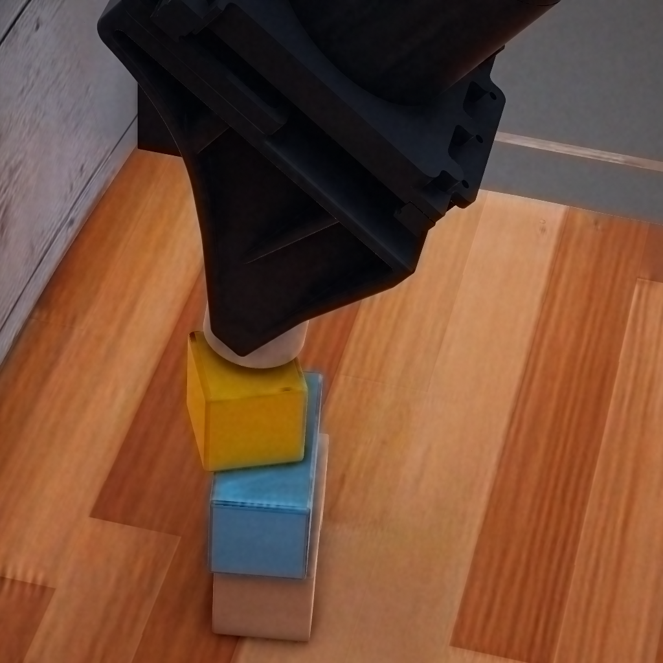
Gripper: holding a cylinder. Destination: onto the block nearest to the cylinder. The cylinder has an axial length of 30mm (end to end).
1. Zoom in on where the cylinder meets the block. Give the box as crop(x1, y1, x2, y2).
crop(110, 160, 370, 420)
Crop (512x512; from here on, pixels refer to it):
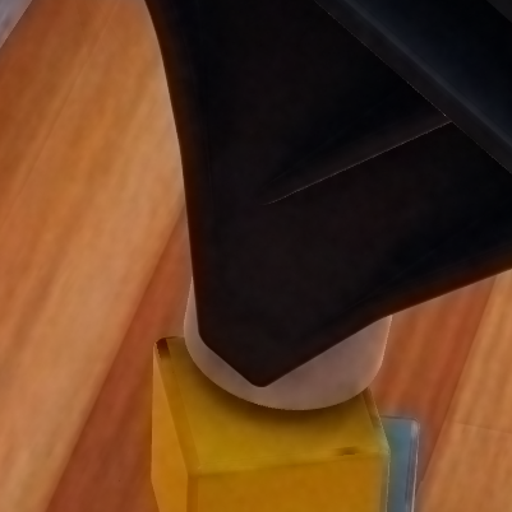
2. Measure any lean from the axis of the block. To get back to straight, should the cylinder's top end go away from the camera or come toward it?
Away
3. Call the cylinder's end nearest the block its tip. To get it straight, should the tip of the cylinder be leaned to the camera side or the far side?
Lean it 2° to the camera side.
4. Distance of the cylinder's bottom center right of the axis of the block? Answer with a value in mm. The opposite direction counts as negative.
+1.4
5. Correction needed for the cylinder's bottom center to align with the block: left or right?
Left
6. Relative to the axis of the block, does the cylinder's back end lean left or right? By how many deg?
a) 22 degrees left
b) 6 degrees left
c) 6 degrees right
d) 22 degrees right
c
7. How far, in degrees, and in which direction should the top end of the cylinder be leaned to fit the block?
6° to the left
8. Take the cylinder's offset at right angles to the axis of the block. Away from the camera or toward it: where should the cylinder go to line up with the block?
Toward it
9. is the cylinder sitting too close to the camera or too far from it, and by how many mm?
too far from the camera, 5.7 mm
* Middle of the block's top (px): [271, 390]
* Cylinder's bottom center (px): [282, 343]
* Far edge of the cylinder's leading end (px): [285, 276]
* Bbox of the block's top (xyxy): [152, 313, 392, 471]
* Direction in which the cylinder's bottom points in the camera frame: [-0.17, 0.73, 0.67]
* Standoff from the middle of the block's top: 4.2 mm
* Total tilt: 7 degrees
